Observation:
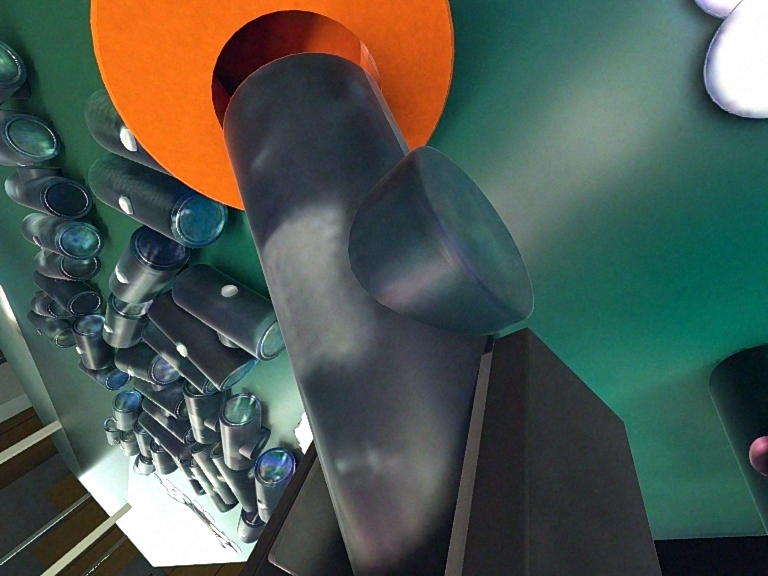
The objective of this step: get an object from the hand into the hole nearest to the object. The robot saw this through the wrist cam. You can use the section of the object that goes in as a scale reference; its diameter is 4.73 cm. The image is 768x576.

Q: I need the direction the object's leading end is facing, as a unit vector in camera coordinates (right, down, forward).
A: [-0.36, -0.89, 0.27]
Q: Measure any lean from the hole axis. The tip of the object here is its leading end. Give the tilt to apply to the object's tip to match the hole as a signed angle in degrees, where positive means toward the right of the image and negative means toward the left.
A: +5°
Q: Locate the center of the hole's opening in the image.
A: (303, 109)
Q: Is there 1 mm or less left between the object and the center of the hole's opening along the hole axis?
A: No
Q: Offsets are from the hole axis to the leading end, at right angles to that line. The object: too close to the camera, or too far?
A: Too close
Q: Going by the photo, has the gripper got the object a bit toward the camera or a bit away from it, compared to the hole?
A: A bit toward the camera, 3 mm.
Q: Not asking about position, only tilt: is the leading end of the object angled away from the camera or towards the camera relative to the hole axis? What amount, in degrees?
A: 9° towards
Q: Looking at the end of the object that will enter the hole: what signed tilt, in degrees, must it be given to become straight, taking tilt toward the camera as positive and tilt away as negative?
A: -9°
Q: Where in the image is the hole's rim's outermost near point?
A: (276, 11)
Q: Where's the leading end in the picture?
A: (308, 129)
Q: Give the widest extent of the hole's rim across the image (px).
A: 172
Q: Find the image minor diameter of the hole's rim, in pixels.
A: 161
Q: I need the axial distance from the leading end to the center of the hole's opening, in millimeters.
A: 13
